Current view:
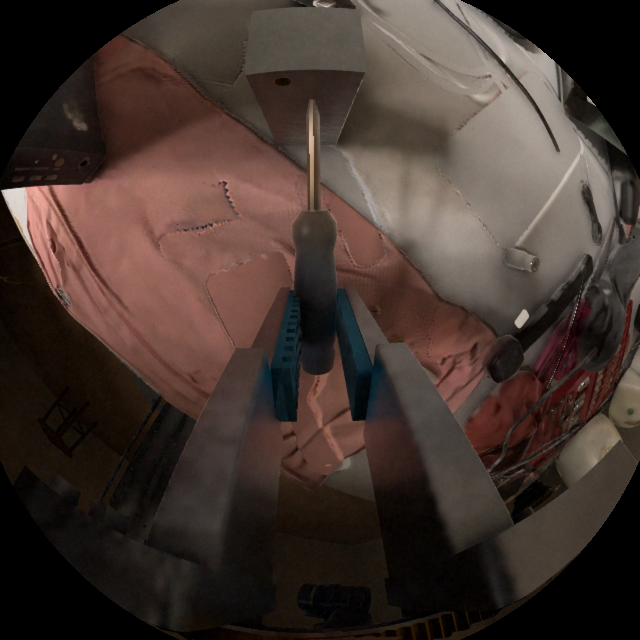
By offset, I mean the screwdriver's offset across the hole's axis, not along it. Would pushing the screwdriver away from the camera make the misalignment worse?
Yes
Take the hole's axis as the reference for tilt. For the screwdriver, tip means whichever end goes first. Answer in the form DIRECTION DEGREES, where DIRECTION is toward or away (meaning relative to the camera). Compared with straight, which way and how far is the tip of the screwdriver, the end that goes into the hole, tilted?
toward 9
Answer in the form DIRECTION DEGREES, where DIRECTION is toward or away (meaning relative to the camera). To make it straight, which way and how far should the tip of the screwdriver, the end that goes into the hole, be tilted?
away 9
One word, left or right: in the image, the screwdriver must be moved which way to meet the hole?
left
